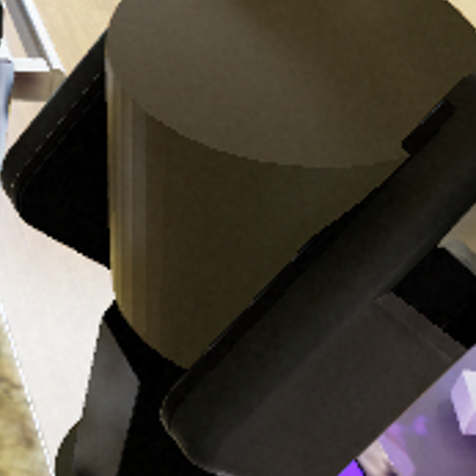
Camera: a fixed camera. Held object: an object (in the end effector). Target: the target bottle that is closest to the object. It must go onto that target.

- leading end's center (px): (269, 276)
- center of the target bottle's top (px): (229, 336)
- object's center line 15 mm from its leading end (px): (285, 152)
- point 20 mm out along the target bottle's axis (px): (282, 167)
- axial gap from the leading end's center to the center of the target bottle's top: 7 mm
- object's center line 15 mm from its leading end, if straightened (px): (312, 144)
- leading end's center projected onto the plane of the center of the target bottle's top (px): (252, 327)
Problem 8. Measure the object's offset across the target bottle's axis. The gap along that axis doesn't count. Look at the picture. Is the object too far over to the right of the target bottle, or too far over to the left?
right
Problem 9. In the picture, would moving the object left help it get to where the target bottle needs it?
Yes
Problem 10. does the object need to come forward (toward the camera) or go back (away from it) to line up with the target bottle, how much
forward, 3 mm
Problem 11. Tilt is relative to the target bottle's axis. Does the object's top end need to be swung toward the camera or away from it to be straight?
The top end needs to be swung away from the camera.
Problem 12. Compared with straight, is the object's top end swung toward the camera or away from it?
The top end is swung toward the camera.
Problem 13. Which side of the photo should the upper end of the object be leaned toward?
The right.
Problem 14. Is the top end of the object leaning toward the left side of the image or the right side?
Left side
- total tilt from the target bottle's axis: 12°
